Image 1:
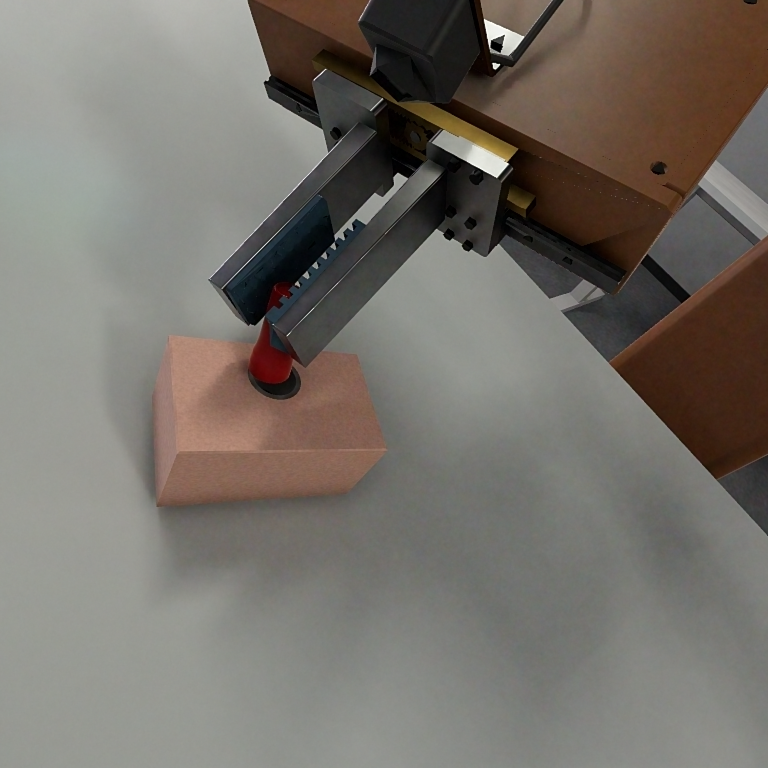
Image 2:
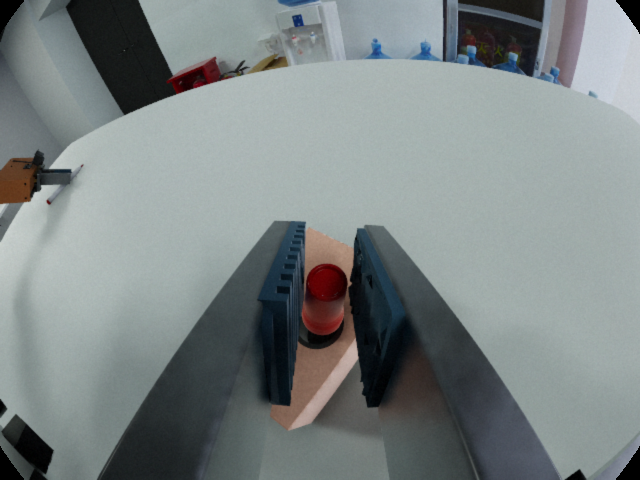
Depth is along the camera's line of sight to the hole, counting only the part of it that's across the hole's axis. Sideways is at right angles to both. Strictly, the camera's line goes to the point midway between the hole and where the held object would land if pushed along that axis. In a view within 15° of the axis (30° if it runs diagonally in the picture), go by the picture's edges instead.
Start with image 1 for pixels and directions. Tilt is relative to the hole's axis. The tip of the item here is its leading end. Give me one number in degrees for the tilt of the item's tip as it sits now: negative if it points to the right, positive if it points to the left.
-10°
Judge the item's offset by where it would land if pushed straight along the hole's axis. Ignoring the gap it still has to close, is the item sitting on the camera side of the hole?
Yes
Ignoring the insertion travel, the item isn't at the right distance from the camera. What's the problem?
It's too close to the camera.
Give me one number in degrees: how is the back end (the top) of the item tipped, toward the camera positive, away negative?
-8°
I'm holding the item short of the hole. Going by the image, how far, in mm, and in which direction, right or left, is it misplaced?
2.9 mm, left
